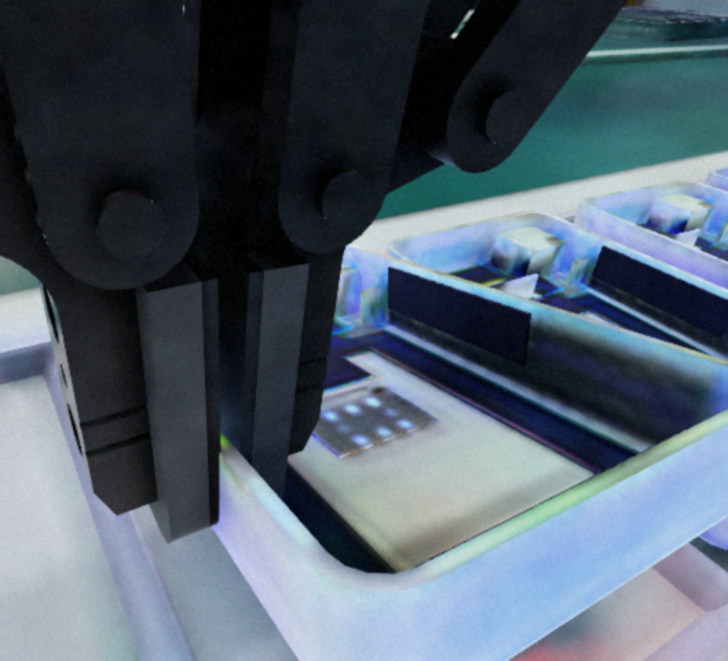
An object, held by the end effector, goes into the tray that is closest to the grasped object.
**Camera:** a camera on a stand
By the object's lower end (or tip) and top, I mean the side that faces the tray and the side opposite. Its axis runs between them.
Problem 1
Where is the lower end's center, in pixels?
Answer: (340, 412)
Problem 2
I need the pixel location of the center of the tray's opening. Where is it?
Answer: (327, 443)
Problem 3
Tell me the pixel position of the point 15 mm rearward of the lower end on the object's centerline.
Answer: (338, 337)
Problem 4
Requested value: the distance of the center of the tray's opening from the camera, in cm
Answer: 12.1 cm
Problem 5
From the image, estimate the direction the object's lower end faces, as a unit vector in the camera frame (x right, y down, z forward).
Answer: [0.05, 0.93, 0.37]
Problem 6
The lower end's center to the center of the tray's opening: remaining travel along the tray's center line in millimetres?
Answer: 11.5 mm
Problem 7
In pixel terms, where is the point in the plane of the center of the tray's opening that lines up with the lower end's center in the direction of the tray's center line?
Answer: (334, 456)
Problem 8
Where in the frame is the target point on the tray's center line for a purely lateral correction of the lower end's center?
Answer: (332, 399)
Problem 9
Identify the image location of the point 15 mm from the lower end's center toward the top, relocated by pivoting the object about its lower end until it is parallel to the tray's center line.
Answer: (348, 345)
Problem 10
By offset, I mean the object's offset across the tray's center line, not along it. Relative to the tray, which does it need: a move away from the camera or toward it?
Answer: away
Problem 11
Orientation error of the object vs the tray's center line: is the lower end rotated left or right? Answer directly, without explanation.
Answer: right
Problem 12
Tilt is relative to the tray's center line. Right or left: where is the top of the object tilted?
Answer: left
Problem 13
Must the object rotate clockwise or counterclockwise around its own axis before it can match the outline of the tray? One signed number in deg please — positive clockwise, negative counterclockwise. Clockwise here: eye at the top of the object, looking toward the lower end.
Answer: 0
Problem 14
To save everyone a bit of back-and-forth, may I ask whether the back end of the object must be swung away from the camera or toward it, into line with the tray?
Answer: Toward
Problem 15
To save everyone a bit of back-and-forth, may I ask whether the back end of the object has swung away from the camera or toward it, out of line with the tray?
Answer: Away
